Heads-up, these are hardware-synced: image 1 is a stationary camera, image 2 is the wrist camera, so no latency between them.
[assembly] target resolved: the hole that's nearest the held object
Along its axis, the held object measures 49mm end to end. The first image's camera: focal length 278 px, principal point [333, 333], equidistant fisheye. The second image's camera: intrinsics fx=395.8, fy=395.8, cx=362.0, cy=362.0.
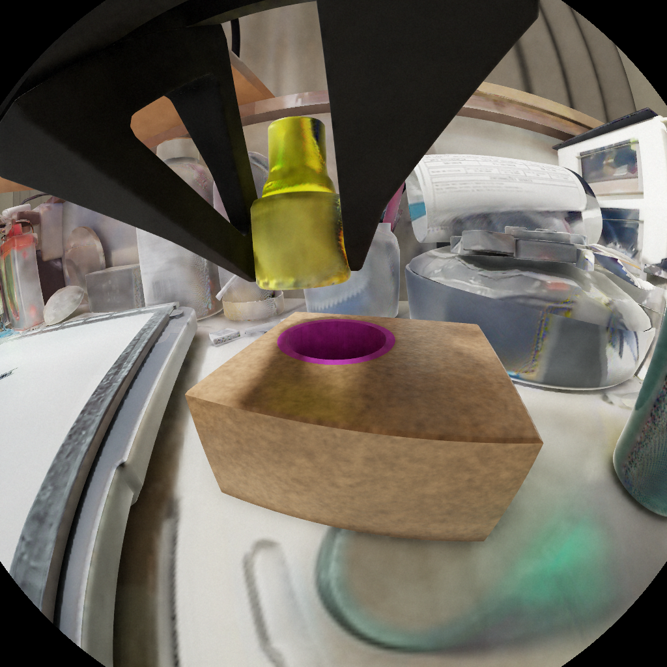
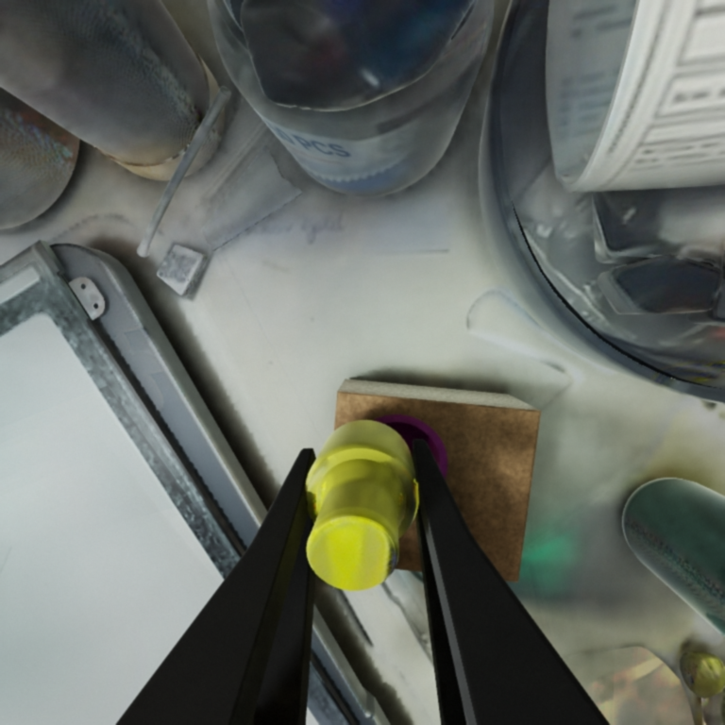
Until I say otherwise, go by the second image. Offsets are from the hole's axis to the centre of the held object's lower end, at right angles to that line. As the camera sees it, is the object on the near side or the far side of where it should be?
the near side
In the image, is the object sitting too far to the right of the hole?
No
